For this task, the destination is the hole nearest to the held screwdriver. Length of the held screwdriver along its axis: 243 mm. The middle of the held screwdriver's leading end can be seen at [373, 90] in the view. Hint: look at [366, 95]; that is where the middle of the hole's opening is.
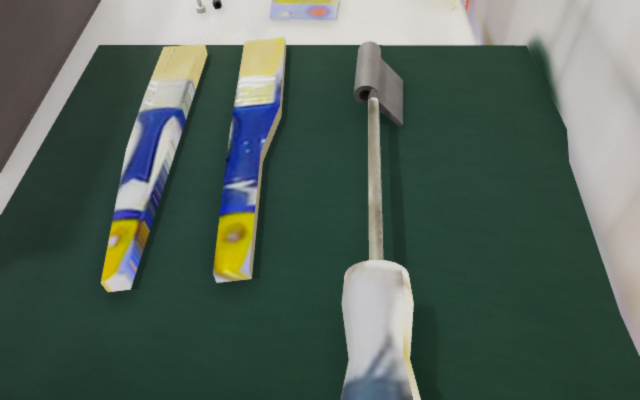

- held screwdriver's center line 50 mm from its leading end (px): [375, 153]
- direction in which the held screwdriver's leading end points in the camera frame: [0.05, -0.78, 0.63]
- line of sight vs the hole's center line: 39°
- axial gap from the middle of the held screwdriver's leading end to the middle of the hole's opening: 2.6 mm
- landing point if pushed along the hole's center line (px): [373, 87]
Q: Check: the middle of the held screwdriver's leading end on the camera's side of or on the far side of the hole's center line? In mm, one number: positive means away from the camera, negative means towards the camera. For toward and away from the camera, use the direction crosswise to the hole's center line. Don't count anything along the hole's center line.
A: -6.1
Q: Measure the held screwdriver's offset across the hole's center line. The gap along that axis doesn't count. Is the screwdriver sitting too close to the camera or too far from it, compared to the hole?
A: Too close
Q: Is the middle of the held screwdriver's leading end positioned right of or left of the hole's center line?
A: right
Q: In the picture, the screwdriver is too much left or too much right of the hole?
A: Too much right
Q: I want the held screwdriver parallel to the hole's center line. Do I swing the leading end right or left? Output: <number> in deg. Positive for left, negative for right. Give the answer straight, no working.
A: -4
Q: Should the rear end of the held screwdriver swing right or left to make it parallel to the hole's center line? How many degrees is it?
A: left, 4°
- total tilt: 4°
